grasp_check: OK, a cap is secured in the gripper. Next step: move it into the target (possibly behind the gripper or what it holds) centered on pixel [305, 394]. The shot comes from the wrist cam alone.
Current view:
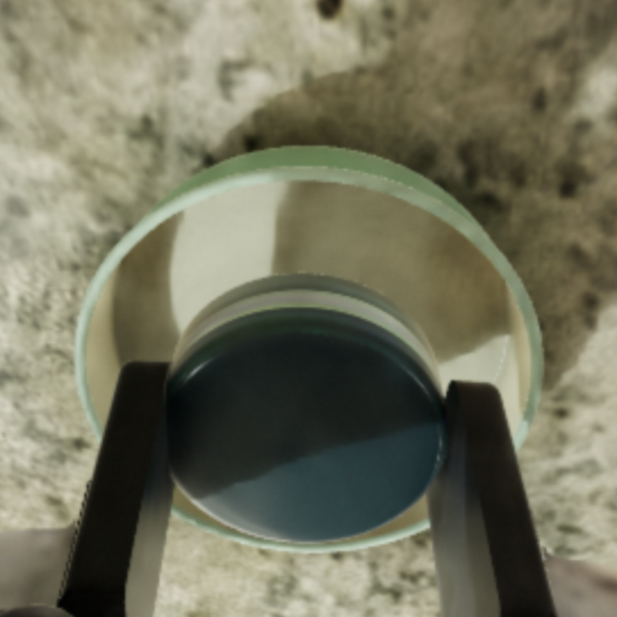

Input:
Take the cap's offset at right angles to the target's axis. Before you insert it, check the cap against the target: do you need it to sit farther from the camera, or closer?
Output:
Farther
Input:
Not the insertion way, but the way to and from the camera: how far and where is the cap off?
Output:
4 mm too close to the camera
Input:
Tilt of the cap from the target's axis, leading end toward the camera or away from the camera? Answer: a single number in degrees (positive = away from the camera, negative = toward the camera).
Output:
-1.3
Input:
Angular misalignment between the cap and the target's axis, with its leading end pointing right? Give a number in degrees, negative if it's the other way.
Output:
-0.4
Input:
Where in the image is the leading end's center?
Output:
[304, 388]
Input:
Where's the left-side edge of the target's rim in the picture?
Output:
[84, 380]
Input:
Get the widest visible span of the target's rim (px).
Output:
447 px
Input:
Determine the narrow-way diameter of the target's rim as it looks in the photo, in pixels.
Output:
363 px
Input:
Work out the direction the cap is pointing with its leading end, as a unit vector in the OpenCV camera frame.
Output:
[0.04, -0.56, 0.83]
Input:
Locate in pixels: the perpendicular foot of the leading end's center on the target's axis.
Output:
[304, 406]
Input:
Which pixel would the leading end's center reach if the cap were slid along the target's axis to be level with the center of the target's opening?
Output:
[304, 376]
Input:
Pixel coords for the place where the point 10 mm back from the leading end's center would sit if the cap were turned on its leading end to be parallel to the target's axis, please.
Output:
[301, 430]
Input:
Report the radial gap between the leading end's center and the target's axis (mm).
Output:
4 mm
